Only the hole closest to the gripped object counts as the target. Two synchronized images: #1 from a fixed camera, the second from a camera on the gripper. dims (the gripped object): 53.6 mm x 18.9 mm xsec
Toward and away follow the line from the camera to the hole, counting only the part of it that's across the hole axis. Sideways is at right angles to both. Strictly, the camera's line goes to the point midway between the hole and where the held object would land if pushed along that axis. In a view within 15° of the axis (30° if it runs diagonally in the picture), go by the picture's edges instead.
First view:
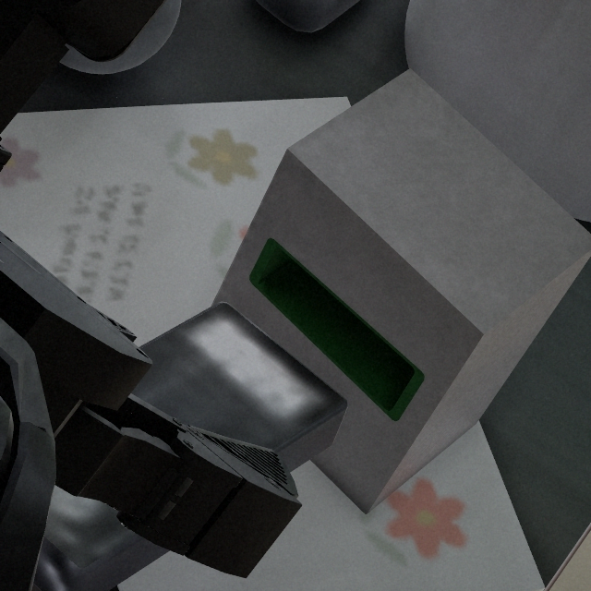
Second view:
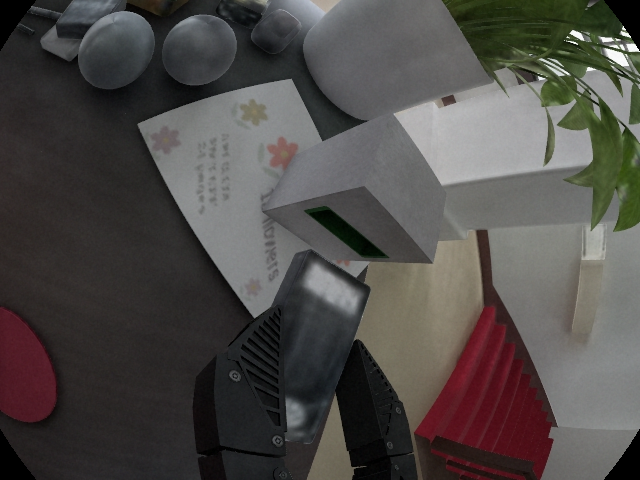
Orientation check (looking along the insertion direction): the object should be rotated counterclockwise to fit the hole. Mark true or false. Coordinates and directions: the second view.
False

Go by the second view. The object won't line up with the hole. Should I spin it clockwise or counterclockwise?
Spin it 8° clockwise.

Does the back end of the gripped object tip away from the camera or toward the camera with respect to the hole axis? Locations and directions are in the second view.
toward
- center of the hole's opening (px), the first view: (334, 326)
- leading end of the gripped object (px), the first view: (281, 367)
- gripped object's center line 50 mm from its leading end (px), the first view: (164, 438)
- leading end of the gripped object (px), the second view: (335, 269)
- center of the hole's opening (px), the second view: (349, 235)
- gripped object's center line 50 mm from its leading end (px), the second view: (306, 343)
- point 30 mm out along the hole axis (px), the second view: (333, 276)
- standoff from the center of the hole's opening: 25.3 mm
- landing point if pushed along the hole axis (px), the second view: (349, 235)
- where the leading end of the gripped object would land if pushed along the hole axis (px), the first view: (334, 327)
